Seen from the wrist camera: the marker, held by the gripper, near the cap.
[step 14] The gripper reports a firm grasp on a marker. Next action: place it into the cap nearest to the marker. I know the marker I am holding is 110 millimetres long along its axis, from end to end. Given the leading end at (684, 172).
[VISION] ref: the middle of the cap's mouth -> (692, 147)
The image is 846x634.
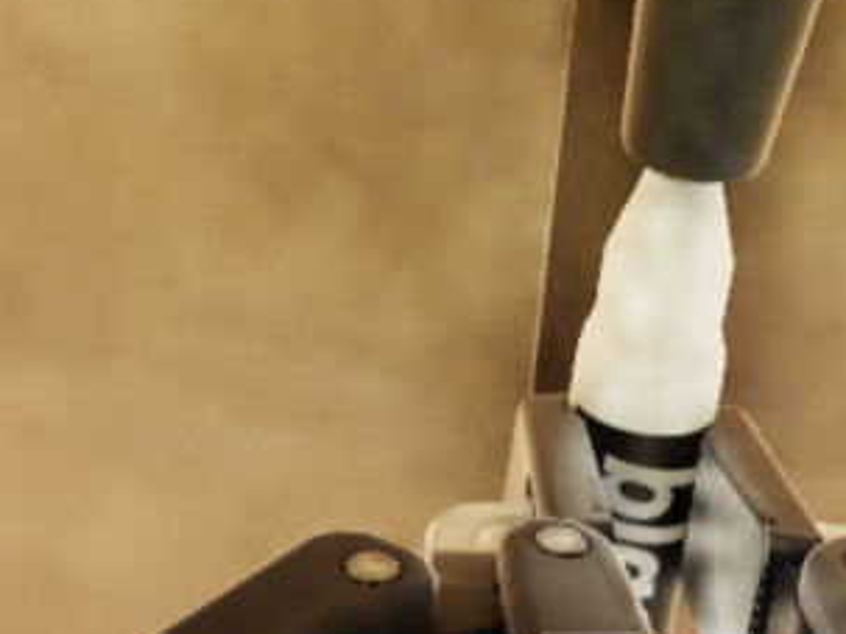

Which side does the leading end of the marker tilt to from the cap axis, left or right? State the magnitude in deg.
2° left

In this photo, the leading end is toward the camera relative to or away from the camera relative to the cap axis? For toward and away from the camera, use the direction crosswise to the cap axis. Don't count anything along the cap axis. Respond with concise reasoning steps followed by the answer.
Leading end at (684, 172), cap at (692, 147)
Gap along the axis ≈ 4.2 mm
Pushed straight in, it lands at (691, 137)
Its miss has a component of 9.2 px away from the camera
Scale that way ≈ 3.99 px/mm
Offset = 9.2 / 3.99 = 2.3 mm
Final answer: Away

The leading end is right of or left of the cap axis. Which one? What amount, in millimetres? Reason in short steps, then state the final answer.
Leading end at (684, 172), cap at (692, 147)
Gap along the axis ≈ 4.2 mm
Pushed straight in, it lands at (691, 137)
Its miss has a component of 2.9 px left
Scale that way ≈ 9.46 px/mm
Offset = 2.9 / 9.46 = 0.3 mm
Final answer: 0.3 mm left

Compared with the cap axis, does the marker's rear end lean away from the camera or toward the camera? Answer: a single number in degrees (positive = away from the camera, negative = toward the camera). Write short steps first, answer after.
Leading end at (684, 172)
50 mm back along its center line: (616, 545)
If it were straight, that would be at (608, 509)
The difference has a component of 35.5 px toward the camera
At about 5.18 px/mm, that's 35.5 / 5.18 = 6.9 mm
Its rear end leans asin(6.9 / 50) = 8° that way, so its leading end points away from the camera
Final answer: -8

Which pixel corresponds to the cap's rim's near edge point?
(685, 177)

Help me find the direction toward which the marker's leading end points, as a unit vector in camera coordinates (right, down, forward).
[0.08, -0.90, -0.44]

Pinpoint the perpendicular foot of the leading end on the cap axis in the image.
(684, 181)
